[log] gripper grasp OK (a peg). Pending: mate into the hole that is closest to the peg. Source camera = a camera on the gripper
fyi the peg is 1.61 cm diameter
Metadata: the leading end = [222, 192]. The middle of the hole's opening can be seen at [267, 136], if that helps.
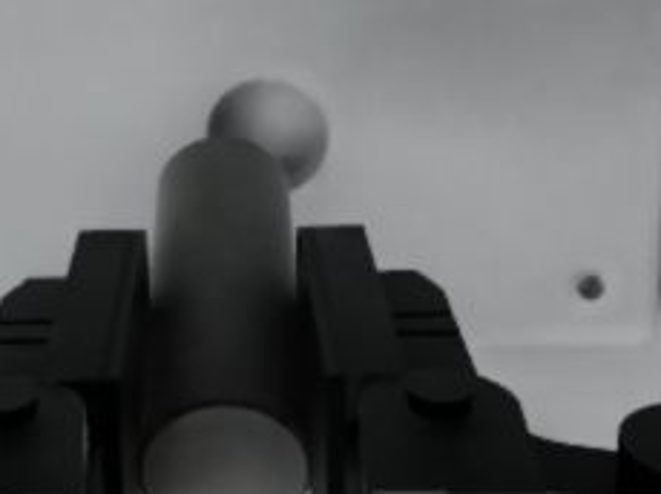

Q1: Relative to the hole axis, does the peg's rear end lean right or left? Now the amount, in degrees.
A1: Right, 1.1 degrees
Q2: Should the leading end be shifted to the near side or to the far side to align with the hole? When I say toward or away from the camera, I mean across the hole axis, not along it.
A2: Far side
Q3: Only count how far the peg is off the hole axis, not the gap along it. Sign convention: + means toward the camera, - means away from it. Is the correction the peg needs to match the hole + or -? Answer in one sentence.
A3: The correction is -.
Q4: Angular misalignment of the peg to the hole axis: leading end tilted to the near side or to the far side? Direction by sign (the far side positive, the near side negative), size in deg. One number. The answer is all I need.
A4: -11.6
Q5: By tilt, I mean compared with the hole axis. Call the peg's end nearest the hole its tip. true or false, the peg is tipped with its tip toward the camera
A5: true
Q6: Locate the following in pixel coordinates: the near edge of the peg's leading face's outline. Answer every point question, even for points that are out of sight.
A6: [222, 134]
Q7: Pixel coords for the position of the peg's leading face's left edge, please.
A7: [156, 193]
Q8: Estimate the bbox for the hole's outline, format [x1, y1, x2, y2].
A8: [206, 77, 329, 194]
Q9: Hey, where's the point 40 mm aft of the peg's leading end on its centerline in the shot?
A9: [224, 405]
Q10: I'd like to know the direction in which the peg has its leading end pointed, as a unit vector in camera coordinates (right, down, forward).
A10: [0.00, -0.40, 0.92]
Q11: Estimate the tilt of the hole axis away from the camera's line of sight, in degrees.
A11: 17.2 degrees
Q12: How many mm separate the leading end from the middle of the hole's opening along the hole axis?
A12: 29.2 mm
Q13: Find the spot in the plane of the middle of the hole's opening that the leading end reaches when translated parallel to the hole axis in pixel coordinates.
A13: [225, 123]
